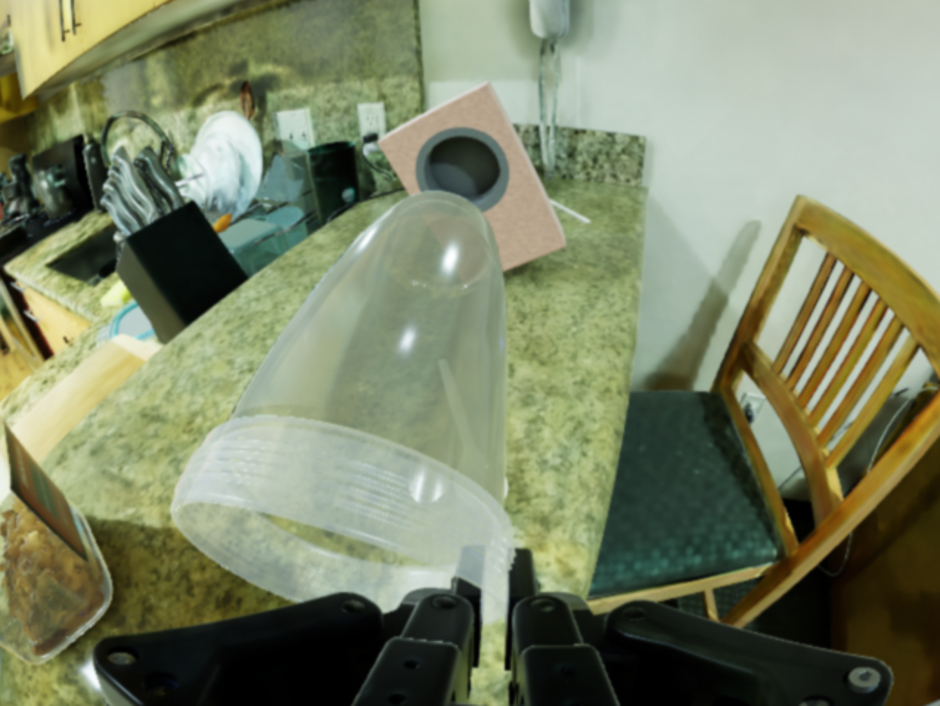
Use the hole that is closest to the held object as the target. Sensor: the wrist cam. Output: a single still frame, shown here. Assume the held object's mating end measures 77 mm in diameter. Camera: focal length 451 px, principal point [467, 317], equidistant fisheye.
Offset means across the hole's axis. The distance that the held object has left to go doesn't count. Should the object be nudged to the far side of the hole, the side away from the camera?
Yes
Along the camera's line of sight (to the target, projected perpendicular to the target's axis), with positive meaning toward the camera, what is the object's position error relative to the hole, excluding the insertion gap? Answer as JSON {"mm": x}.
{"mm": 25.4}
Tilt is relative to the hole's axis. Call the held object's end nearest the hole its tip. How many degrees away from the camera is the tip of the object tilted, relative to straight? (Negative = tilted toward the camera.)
-5°
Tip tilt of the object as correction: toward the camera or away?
As correction, the tip should be tilted 5° away from the camera.
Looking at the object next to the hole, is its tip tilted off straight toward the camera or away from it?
Its tip is tilted off toward the camera.
